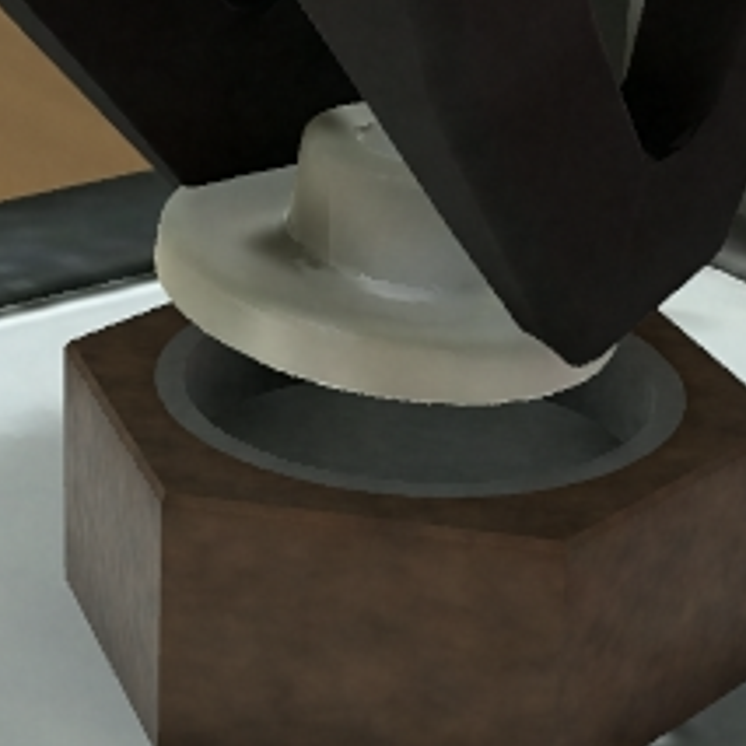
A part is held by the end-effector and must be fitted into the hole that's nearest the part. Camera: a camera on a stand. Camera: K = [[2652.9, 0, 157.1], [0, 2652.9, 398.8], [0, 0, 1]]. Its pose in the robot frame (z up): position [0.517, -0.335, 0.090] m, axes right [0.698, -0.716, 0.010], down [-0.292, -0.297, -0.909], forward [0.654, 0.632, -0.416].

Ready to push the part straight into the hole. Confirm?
Not yet. Tilt the part's tail end 8° to the left, pivoting on its leading end. Move the part 0.002 m to the right and 0.004 m away from the viewer. Then guide it straight in.
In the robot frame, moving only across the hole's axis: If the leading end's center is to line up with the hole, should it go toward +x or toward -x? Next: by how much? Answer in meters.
+x, 0.005 m
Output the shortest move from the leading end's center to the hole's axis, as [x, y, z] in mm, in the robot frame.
[4.5, 0.4, 0.0]
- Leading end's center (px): [383, 303]
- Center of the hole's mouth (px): [418, 378]
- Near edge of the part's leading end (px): [375, 406]
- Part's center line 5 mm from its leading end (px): [397, 232]
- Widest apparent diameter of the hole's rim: 472 px
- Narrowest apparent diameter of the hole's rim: 191 px
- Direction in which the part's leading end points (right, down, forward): [-0.14, 0.88, 0.45]
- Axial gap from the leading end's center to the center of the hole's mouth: 0.007 m
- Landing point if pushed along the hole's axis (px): [378, 400]
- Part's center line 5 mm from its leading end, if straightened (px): [387, 230]
